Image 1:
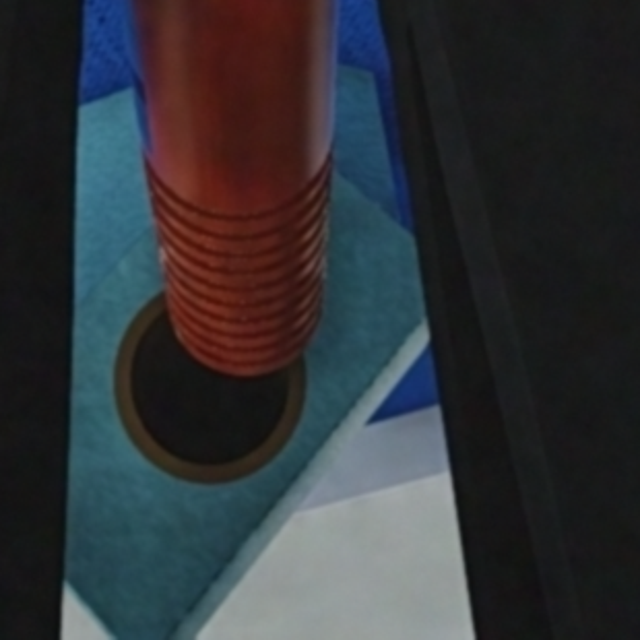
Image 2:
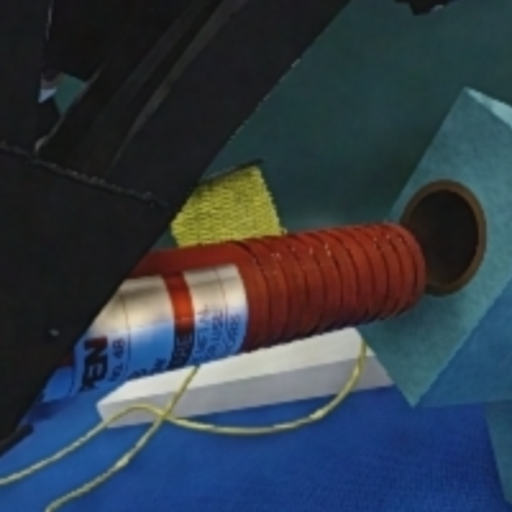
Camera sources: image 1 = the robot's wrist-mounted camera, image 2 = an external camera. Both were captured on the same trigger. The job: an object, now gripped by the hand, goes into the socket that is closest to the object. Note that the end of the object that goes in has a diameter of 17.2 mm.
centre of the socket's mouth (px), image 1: (209, 376)
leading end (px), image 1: (245, 300)
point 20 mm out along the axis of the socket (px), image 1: (201, 338)
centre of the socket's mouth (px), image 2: (439, 237)
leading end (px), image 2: (392, 269)
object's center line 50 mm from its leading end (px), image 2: (146, 314)
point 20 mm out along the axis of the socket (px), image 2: (364, 224)
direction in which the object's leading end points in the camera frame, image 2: [0.83, -0.20, 0.52]
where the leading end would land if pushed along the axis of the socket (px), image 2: (422, 272)
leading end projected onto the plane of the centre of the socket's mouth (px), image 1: (247, 318)

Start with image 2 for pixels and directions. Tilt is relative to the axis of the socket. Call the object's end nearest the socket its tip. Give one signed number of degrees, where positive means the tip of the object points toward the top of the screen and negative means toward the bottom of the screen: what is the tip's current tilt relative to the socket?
11

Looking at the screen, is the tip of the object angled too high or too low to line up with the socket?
Too high

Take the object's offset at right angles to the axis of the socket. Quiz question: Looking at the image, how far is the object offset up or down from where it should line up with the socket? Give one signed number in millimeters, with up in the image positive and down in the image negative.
-7.0 mm

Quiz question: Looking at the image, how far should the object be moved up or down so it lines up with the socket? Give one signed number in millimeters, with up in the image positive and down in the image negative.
+7.0 mm

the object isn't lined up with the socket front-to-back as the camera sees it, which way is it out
back, away from the camera

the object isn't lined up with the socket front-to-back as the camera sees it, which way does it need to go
forward, toward the camera

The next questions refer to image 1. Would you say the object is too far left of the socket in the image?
No

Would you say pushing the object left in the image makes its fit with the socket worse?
No
